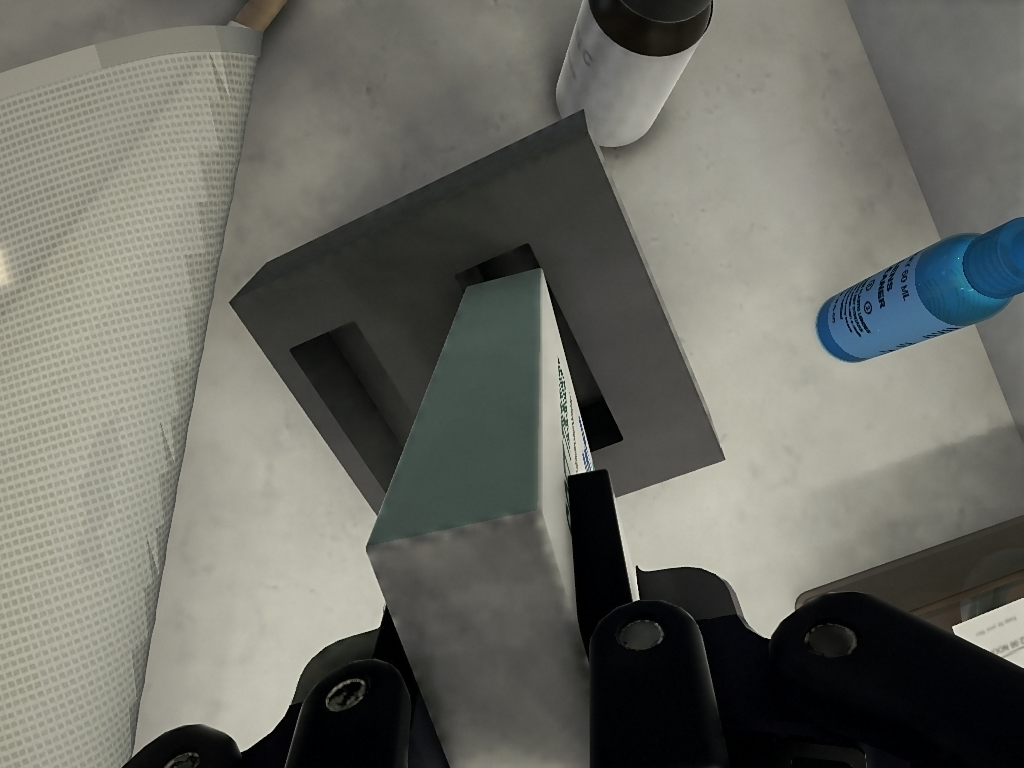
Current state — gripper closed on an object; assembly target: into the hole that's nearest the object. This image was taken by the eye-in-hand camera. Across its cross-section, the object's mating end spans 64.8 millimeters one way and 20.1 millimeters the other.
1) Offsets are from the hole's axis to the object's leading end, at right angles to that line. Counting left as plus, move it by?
-1.8 mm
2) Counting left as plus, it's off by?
1.8 mm
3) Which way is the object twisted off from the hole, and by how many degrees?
Clockwise, 10°
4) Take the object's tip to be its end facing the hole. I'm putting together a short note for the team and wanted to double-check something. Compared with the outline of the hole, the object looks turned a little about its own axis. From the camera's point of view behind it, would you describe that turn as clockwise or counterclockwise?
Clockwise
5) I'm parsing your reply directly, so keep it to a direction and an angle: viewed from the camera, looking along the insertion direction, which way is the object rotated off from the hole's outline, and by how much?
clockwise 10°
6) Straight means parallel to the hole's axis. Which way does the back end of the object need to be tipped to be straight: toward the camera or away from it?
The back end needs to be tipped away from the camera.
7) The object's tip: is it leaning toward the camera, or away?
away
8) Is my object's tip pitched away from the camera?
Yes.
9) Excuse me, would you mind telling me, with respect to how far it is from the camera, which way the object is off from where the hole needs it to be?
Too far from the camera
